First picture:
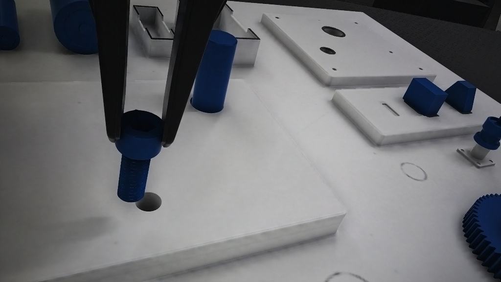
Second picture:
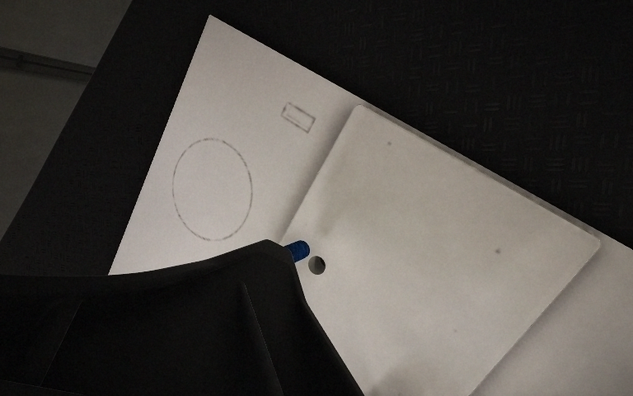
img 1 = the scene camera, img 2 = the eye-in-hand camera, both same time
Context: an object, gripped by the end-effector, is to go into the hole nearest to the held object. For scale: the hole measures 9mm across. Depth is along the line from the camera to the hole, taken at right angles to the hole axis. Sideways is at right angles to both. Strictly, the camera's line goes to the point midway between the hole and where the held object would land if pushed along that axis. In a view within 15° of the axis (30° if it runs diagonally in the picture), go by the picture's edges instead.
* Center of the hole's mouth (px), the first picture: (148, 201)
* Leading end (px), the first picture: (130, 193)
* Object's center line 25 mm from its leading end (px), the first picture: (141, 132)
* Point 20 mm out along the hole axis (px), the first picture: (153, 158)
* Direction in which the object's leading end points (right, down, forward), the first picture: [-0.30, 0.76, 0.58]
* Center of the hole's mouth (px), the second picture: (316, 265)
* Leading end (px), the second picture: (302, 249)
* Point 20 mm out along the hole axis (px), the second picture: (297, 276)
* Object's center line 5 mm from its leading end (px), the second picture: (296, 251)
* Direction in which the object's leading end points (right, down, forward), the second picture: [0.48, -0.10, 0.87]
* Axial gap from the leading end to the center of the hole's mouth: 12.2 mm
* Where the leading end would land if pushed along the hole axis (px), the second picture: (313, 243)
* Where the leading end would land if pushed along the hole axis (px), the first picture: (128, 219)
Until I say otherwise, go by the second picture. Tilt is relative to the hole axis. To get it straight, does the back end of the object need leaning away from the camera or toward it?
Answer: Toward the camera
